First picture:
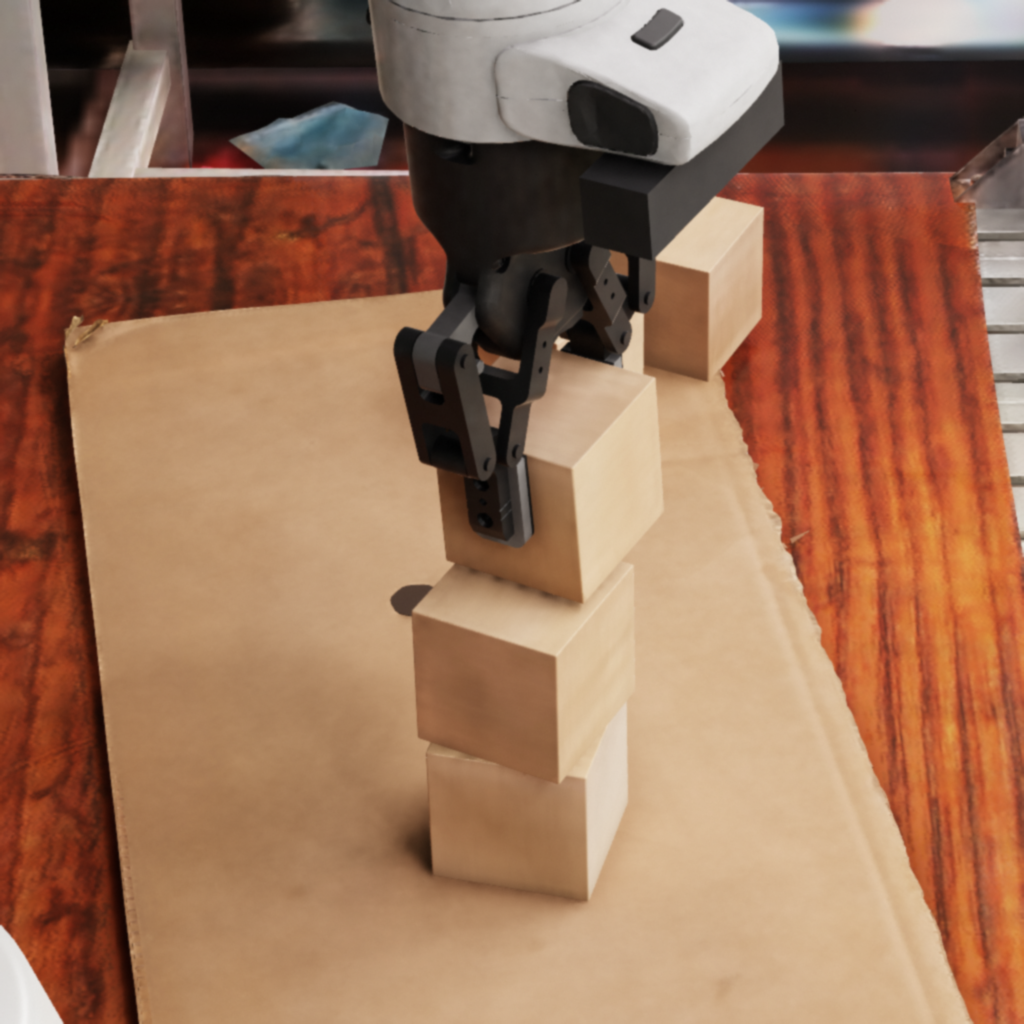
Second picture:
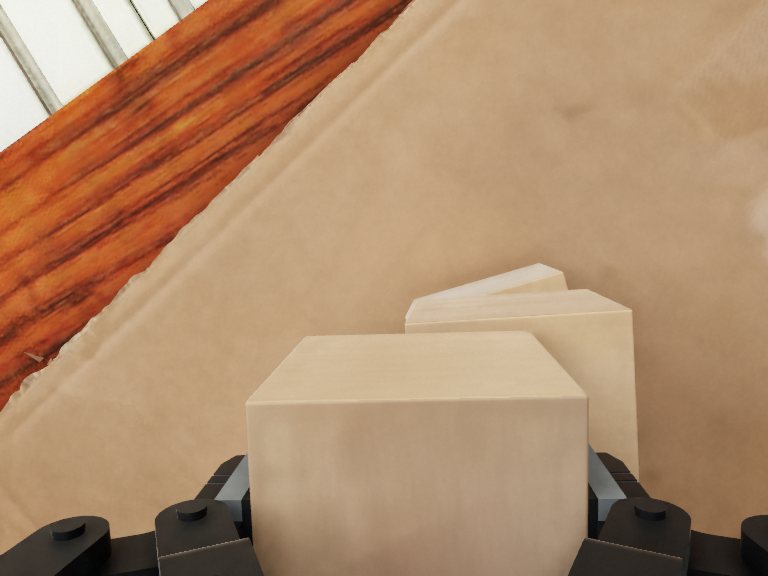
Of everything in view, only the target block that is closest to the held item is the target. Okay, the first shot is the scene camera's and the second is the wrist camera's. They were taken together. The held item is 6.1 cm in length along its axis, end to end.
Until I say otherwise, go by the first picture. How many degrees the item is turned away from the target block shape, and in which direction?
2° clockwise
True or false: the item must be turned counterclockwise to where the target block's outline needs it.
True
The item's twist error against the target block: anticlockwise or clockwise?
The twist error is clockwise.
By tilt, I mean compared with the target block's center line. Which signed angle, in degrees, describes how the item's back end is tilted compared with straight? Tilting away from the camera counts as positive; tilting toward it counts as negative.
-2°
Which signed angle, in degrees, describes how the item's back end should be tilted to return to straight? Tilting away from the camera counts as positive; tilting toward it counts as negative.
+2°
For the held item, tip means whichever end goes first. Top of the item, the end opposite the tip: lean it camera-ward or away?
Away
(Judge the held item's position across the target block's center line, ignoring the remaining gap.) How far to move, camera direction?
25.3 mm toward the camera.
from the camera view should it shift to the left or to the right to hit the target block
to the left
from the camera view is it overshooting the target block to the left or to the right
to the right
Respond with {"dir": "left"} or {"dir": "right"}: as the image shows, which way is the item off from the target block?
{"dir": "right"}
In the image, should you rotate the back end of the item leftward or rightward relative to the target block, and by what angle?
Rightward, 3°
